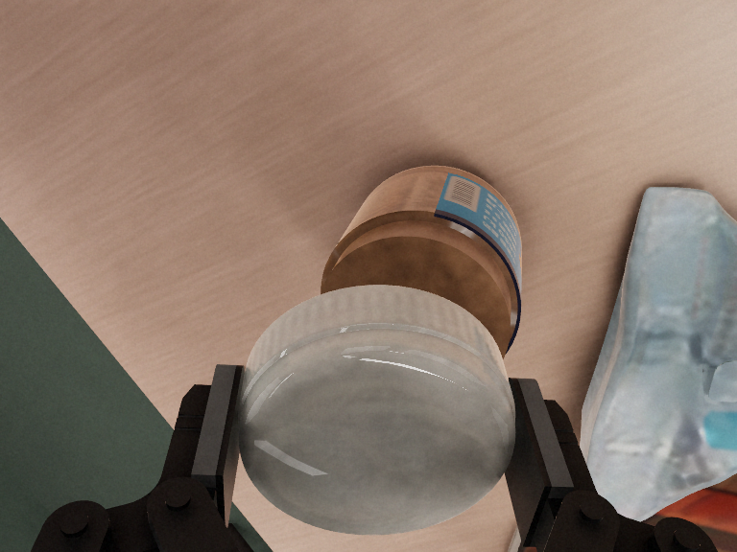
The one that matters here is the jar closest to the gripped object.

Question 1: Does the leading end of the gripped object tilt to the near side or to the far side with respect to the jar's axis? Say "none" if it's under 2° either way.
Near side
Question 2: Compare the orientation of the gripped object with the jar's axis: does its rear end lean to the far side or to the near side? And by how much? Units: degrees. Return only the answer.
Far side, 6°
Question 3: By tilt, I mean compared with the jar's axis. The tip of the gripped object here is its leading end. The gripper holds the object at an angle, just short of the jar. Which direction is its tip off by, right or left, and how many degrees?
Left, 15 degrees
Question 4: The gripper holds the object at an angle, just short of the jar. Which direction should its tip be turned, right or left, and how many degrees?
Right, 15 degrees
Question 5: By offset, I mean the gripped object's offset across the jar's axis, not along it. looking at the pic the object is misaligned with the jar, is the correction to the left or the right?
to the right
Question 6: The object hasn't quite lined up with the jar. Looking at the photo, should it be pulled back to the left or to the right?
It should be pulled back to the right.
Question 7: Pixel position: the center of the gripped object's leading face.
[374, 388]
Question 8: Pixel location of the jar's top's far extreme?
[386, 400]
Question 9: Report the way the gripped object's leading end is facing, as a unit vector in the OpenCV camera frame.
[-0.03, -0.58, 0.82]
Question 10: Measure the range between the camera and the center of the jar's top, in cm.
21.6 cm
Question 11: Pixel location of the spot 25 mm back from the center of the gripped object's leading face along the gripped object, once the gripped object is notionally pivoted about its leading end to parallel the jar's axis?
[353, 448]
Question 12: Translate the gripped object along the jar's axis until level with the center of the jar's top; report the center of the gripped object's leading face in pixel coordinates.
[398, 320]
